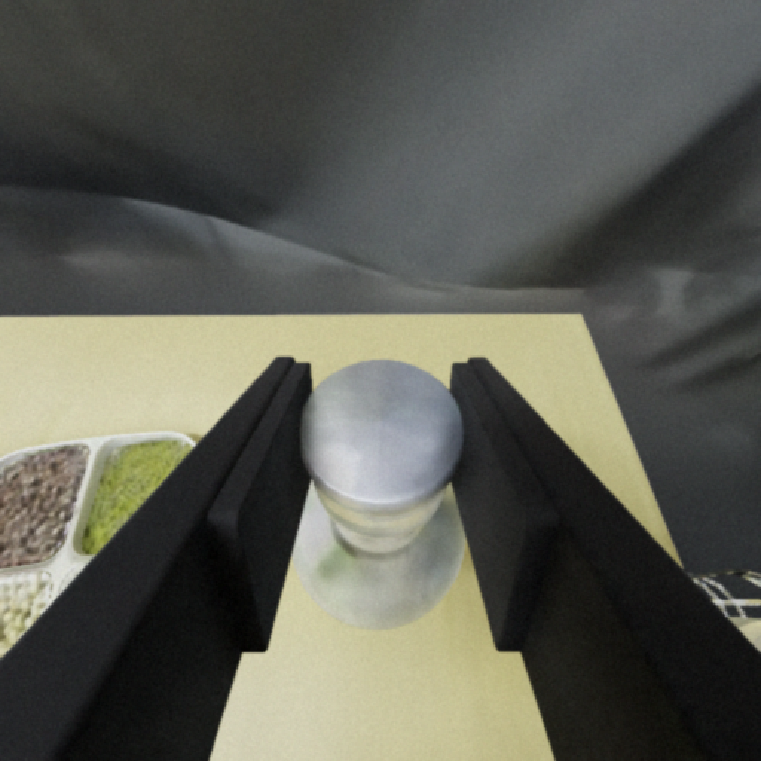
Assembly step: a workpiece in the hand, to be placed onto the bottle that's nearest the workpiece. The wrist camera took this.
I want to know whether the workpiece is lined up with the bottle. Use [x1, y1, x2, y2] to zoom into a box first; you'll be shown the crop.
[250, 390, 480, 620]
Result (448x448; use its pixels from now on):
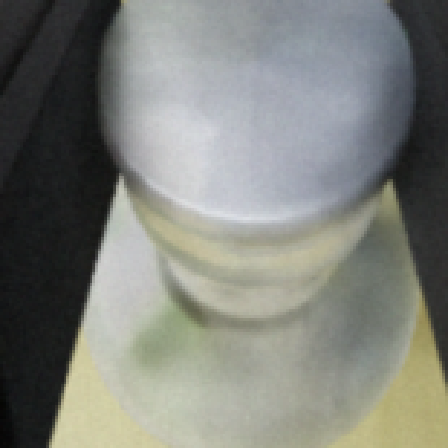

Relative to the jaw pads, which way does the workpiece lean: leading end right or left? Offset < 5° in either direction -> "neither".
neither

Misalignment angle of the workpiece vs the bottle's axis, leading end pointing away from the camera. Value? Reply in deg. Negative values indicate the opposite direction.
-4.1

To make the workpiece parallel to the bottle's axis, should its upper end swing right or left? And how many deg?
0.9° right

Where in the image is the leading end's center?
(254, 157)

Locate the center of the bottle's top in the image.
(255, 172)

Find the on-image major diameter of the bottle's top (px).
230

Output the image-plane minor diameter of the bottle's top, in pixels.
225

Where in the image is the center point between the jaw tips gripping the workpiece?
(255, 40)

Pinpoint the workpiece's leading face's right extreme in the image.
(382, 166)

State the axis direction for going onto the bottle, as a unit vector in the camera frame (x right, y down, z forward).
[-0.02, 0.52, 0.85]

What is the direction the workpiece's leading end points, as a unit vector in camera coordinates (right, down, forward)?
[-0.01, 0.58, 0.81]

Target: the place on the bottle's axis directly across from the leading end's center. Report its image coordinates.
(256, 160)

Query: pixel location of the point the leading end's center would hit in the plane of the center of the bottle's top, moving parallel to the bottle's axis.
(254, 169)
